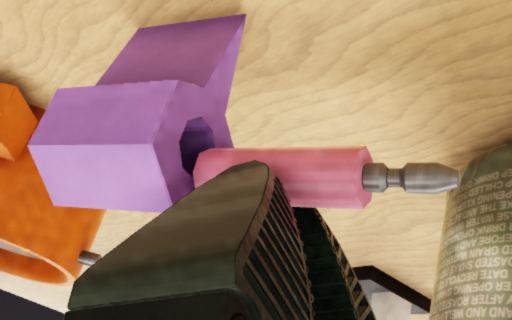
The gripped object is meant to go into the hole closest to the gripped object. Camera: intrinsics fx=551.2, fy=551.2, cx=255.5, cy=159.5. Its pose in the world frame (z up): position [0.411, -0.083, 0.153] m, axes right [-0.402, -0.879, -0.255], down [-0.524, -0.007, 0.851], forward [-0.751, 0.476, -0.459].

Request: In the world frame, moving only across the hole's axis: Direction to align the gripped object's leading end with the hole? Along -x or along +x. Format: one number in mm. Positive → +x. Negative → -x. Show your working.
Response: Move toward the bottom of the picture ≈ -6.4 mm, along [-0.52, 0.00, 0.86]
Move to the far side ≈ -1.5 mm, along [-0.86, 0.00, -0.52]
x: -6.4 × -0.52 + -1.5 × -0.86 = 4.6 mm
So: 4.6

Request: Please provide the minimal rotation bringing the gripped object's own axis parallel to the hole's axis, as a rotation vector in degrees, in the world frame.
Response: [-1, 0, 0]

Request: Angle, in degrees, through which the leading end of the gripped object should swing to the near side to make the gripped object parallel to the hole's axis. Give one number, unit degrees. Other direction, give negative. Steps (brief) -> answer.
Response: If it were straight, the gripped object would be seen about 57° from end-on
It's seen about 57° from end-on
Its tail end leans 57 - 57 = 0°
So: 0

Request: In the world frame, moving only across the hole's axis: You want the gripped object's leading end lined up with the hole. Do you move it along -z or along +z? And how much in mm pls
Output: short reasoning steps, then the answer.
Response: Move toward the bottom of the picture ≈ -6.4 mm, along [-0.52, 0.00, 0.86]
Move to the far side ≈ -1.5 mm, along [-0.86, 0.00, -0.52]
z: -6.4 × 0.86 + -1.5 × -0.52 = -4.7 mm
So: -z, 4.7 mm

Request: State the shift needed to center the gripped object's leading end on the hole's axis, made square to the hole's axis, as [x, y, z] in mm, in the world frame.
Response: [4.6, 0.0, -4.7]

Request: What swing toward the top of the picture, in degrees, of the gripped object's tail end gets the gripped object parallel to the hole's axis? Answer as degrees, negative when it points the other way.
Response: -1

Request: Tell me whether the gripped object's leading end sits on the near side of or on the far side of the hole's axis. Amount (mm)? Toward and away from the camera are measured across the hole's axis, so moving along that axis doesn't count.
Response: far side, 1.5 mm

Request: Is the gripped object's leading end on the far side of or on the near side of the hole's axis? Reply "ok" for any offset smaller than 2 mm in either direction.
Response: ok
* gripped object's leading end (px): [207, 175]
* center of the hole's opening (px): [198, 148]
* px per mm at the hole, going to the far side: 2.4
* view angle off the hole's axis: 56 degrees
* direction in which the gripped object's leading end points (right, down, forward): [-0.88, 0.00, 0.48]
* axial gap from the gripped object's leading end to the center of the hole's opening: 1.7 mm
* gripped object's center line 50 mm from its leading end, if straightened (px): [426, 181]
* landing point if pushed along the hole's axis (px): [201, 175]
